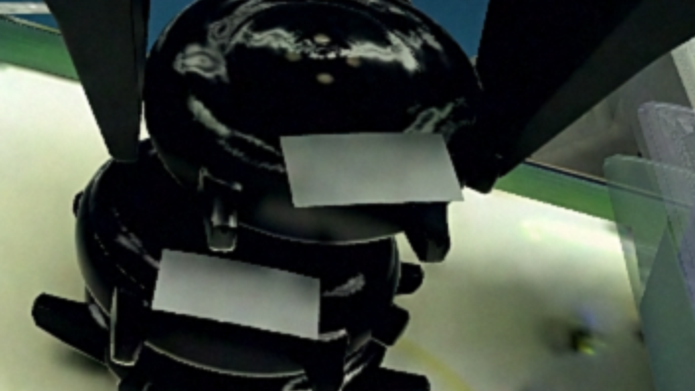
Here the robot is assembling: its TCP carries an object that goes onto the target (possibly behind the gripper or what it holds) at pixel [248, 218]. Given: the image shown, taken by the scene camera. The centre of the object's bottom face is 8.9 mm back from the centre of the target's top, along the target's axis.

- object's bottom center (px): (309, 127)
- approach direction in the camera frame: [-0.19, 0.76, 0.62]
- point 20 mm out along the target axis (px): (281, 89)
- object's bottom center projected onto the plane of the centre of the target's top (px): (294, 180)
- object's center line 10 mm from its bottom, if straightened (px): (327, 63)
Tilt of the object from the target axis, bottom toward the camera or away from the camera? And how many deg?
away, 11 degrees
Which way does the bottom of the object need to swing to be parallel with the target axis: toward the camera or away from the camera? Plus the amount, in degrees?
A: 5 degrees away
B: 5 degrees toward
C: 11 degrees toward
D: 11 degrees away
C
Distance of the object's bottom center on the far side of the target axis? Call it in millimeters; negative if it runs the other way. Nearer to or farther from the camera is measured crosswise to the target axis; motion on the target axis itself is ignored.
11
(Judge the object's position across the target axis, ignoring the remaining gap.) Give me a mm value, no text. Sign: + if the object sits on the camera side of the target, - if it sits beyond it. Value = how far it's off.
-11
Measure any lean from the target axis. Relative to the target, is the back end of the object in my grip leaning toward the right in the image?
No
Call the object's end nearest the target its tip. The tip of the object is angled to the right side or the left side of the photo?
It is angled to the right side.
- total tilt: 12 degrees
